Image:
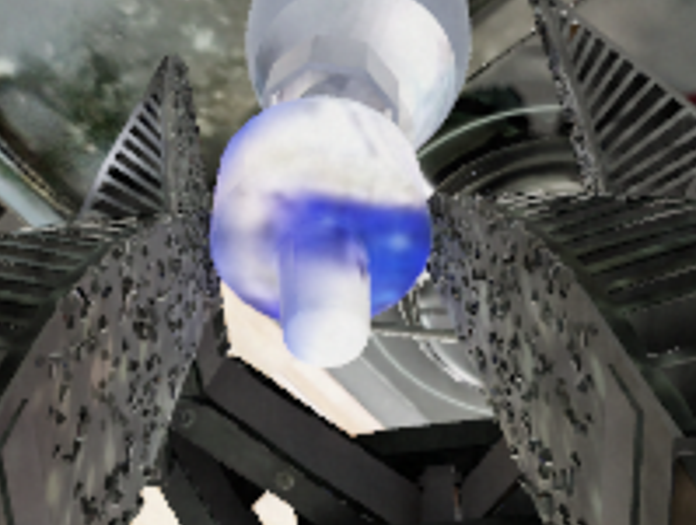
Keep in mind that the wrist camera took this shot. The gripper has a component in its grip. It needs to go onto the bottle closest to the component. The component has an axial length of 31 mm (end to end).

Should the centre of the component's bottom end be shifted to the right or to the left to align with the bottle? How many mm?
0 mm
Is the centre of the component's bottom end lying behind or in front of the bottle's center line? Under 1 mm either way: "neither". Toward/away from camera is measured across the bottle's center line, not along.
neither
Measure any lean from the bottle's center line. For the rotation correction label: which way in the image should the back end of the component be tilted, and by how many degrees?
Left, 6°
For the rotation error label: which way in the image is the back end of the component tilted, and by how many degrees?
Right, 6°
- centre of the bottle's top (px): (328, 126)
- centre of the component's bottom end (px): (318, 182)
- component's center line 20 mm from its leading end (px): (322, 273)
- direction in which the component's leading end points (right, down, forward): [-0.03, -0.43, 0.90]
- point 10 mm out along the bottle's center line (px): (324, 156)
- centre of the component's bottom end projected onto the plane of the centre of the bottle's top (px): (326, 128)
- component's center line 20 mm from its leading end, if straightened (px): (306, 267)
